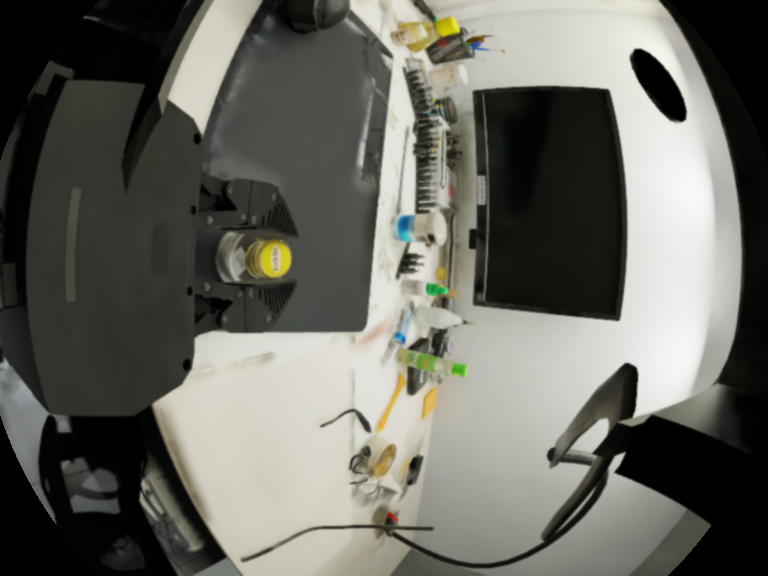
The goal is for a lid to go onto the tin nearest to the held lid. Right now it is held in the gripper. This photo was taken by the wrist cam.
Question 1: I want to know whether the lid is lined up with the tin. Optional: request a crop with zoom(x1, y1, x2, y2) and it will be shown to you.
zoom(210, 220, 310, 320)
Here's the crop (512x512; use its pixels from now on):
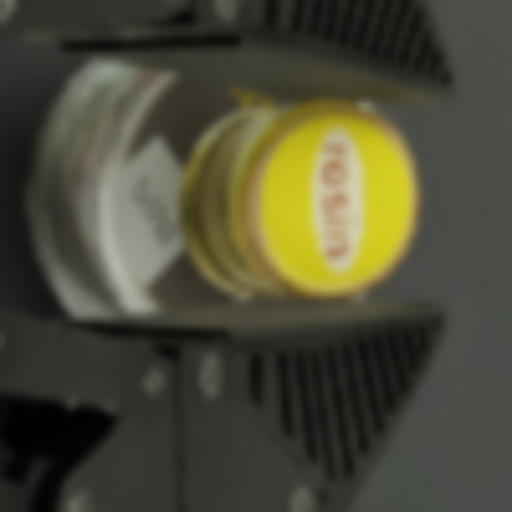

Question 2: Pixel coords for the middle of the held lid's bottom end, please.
(315, 200)

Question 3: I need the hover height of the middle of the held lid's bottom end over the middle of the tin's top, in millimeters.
5.7

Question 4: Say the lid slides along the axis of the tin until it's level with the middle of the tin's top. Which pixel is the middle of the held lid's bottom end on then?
(295, 199)

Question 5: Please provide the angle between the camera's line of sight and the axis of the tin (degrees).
33

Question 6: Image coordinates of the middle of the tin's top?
(293, 203)

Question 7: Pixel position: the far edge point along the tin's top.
(361, 205)

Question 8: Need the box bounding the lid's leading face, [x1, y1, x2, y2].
[225, 102, 400, 298]

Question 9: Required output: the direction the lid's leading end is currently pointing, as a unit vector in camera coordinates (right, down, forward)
[-0.73, -0.09, 0.68]

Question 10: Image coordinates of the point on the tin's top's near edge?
(220, 201)

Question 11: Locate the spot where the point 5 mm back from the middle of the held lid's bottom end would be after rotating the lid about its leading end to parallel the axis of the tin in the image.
(333, 200)

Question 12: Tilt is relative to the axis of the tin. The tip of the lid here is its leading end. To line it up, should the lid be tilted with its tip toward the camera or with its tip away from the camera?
Tilt it 10° with its tip toward the camera.

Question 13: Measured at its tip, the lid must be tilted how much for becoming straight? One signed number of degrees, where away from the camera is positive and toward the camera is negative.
-10°

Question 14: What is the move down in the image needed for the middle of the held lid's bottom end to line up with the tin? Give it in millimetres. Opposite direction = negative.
0.6
